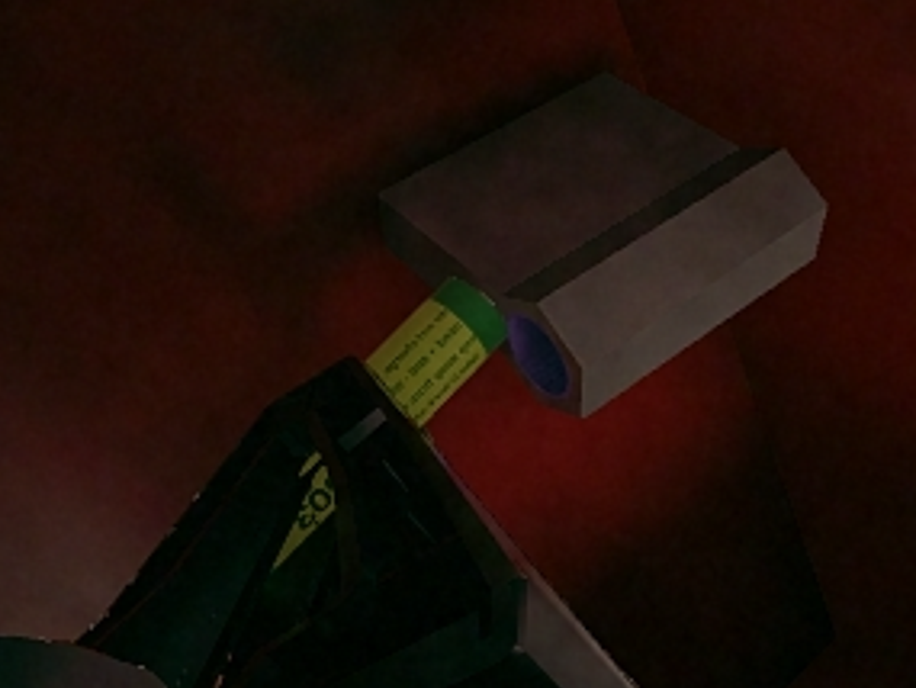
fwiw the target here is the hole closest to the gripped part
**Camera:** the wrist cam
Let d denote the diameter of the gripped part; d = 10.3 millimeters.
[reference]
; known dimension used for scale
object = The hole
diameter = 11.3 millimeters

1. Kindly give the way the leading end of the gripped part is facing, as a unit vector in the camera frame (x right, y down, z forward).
[0.68, -0.69, 0.22]
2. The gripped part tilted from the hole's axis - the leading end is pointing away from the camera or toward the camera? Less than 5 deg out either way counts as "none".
toward
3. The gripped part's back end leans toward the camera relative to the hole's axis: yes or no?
no
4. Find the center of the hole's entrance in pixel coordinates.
[537, 356]
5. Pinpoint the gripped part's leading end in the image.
[485, 299]
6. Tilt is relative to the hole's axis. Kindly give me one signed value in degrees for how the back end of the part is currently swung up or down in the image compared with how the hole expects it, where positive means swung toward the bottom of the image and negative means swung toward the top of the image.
+13.3°
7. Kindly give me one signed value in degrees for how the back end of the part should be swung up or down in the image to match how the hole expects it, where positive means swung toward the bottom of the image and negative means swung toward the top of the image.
-13.3°
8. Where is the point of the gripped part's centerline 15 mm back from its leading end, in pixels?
[402, 384]
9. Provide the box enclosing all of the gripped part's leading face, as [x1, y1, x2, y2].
[455, 269, 516, 328]
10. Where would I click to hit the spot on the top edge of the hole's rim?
[512, 317]
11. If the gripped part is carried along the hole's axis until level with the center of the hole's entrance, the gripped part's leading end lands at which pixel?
[496, 293]
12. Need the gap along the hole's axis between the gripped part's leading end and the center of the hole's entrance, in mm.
1.7 mm
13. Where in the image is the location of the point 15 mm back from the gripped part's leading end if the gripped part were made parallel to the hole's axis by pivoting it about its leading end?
[388, 359]
